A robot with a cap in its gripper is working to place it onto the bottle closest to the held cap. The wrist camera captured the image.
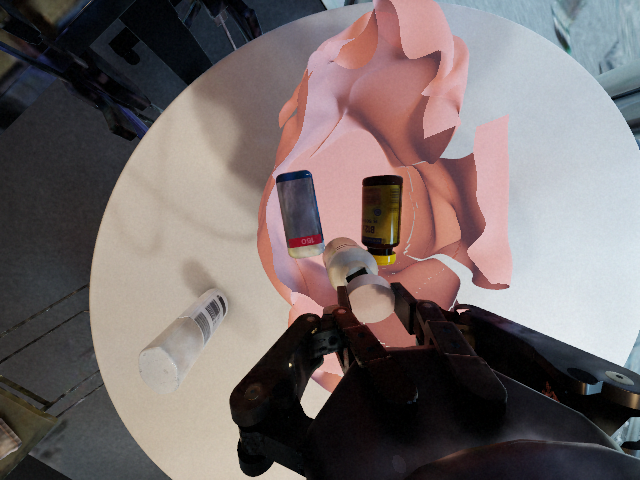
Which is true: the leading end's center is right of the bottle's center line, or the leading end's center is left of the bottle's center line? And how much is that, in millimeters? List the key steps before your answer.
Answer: Leading end at (367, 293), bottle at (359, 281)
Gap along the axis ≈ 26.4 mm
Pushed straight on, it lands at (358, 281)
Its miss has a component of 1.0 px left
Scale that way ≈ 1.02 px/mm
Offset = 1.0 / 1.02 = 1.0 mm
Answer: 1.0 mm left

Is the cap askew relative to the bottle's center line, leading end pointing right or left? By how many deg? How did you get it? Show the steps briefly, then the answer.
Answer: Leading end at (367, 293)
10 mm back along its center line: (369, 301)
If it were straight, that would be at (371, 299)
The difference has a component of 1.4 px left
At about 1.25 px/mm, that's 1.4 / 1.25 = 1.1 mm
Its back end leans asin(1.1 / 10) = 6° that way, so its leading end points right
Answer: 6 deg right

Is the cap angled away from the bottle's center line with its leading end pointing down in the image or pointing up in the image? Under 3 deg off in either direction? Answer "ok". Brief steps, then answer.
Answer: Leading end at (367, 293)
10 mm back along its center line: (369, 301)
If it were straight, that would be at (371, 299)
The difference has a component of 2.5 px down in the image
At about 1.18 px/mm, that's 2.5 / 1.18 = 2.1 mm
Its back end leans asin(2.1 / 10) = 12° that way, so its leading end points up in the image
Answer: up
